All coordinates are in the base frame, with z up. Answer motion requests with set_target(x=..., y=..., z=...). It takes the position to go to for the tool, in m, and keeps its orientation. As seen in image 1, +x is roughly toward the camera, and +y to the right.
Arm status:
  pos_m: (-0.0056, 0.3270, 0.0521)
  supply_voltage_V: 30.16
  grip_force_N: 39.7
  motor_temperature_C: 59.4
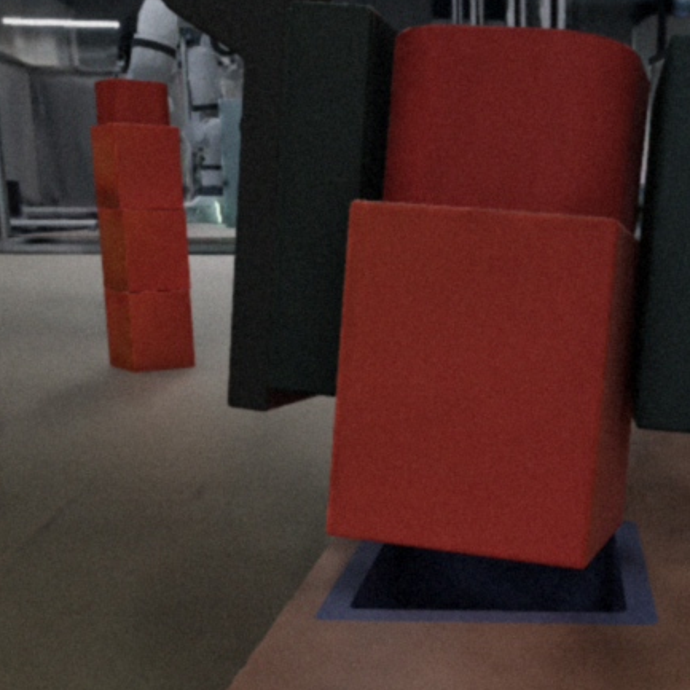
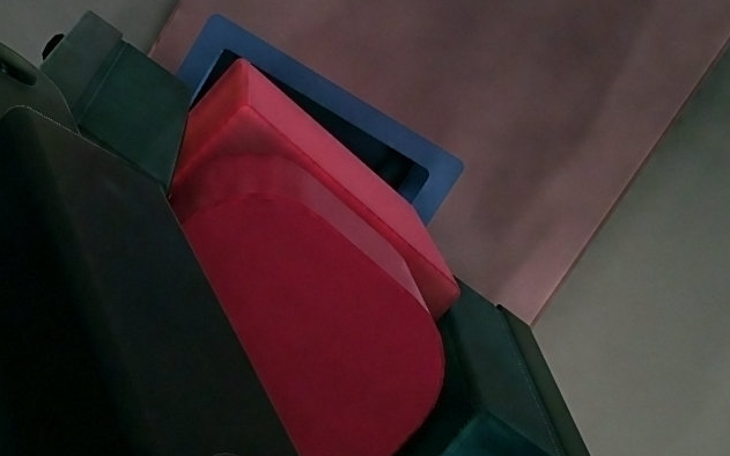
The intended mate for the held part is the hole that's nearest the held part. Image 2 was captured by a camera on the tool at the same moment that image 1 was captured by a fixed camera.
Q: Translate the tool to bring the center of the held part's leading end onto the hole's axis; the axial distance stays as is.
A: set_target(x=-0.0067, y=0.3281, z=0.0521)
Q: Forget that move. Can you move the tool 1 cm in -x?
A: set_target(x=-0.0156, y=0.3270, z=0.0521)
